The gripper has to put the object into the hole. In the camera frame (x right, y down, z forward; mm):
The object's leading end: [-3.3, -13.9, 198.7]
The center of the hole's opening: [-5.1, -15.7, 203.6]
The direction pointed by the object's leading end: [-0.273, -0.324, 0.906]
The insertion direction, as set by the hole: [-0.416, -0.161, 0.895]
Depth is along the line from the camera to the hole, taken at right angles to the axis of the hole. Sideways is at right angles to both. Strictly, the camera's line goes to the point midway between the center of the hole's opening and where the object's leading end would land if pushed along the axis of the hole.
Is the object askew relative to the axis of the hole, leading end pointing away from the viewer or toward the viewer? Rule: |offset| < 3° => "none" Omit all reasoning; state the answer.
Away
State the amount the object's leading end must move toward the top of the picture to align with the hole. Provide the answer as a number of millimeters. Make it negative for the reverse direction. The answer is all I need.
1.0
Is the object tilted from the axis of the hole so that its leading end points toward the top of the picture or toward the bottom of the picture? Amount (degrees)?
Up, 11°
